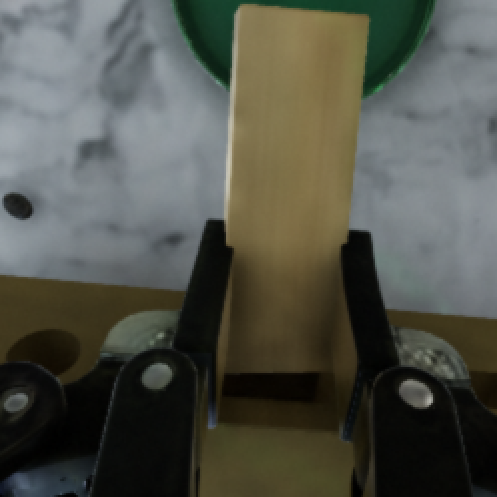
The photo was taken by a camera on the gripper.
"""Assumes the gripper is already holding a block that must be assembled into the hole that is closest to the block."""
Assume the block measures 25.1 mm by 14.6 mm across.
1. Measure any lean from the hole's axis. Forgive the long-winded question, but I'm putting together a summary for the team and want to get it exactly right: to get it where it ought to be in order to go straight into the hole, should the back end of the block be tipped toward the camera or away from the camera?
Toward

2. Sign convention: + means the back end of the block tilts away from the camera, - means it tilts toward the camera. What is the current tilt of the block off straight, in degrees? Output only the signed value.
+13.8

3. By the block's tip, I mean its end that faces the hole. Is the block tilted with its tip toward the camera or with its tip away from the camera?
It's tilted 13.8° with its tip toward the camera.

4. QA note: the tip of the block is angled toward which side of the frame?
Right

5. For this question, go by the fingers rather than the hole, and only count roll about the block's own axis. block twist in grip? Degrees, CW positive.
-8.9°

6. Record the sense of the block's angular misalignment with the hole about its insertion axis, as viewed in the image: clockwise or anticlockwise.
anticlockwise

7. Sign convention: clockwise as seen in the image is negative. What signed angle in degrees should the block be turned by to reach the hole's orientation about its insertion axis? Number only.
-6.1
